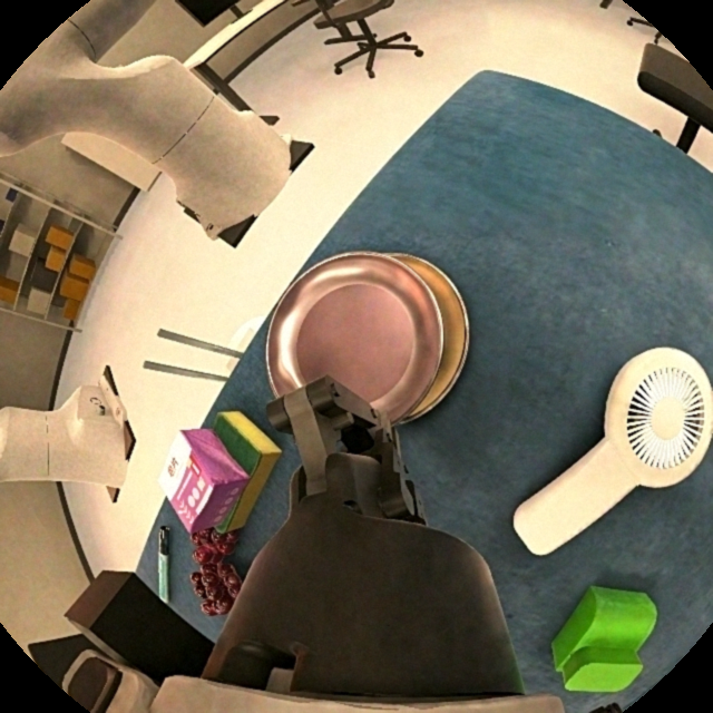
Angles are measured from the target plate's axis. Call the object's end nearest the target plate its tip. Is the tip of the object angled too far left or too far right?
Too far left

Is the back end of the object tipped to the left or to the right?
right

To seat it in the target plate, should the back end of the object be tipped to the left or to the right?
left

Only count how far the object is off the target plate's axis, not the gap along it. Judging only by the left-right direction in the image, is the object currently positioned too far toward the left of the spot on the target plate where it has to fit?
Yes

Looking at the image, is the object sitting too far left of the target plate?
Yes

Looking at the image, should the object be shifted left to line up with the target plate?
No

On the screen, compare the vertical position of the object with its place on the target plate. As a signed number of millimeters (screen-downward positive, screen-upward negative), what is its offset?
+7.4 mm

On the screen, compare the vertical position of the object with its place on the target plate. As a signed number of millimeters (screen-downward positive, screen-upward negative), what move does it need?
-7.4 mm
